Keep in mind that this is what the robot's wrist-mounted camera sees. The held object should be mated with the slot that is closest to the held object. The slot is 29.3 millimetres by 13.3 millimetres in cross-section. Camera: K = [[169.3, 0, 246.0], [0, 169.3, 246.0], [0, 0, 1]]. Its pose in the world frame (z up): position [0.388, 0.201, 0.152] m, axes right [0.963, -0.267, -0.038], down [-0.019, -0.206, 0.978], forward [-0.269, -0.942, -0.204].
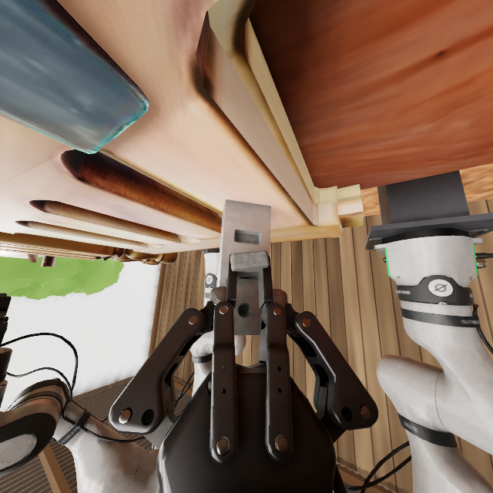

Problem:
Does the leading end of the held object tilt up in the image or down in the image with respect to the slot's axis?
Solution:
Down
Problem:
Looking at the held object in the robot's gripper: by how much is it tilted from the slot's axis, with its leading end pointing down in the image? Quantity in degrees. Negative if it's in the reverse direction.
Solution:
8
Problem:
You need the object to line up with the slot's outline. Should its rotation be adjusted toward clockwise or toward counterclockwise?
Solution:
It should be adjusted toward clockwise.
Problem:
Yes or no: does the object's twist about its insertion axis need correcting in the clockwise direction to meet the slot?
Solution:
Yes
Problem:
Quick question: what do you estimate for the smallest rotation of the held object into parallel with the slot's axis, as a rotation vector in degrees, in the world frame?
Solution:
[7, -4, -8]
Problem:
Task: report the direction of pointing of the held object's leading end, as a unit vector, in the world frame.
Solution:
[-0.35, -0.93, 0.14]
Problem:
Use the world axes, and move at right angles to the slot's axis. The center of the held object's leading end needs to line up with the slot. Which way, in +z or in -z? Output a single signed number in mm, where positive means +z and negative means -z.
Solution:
1
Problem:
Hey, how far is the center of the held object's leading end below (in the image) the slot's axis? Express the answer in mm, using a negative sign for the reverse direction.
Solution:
-1
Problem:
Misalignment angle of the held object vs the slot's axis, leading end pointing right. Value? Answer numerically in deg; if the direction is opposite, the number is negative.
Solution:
7
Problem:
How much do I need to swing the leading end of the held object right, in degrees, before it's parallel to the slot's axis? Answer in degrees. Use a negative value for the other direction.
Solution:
-7
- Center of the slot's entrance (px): [246, 272]
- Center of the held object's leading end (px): [245, 270]
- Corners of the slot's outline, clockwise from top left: [232, 264], [260, 266], [260, 279], [231, 278]
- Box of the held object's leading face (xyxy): [230, 263, 260, 278]
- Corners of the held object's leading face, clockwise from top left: [230, 266], [258, 263], [260, 275], [231, 278]
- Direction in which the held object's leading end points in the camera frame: [-0.09, 0.34, 0.94]
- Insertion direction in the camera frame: [-0.22, 0.19, 0.96]
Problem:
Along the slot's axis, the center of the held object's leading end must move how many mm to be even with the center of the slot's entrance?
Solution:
Can't tell exactly from nearly end-on: about 1 to 19 mm. A look from the side would settle it.
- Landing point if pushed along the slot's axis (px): [243, 271]
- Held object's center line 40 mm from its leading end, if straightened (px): [257, 268]
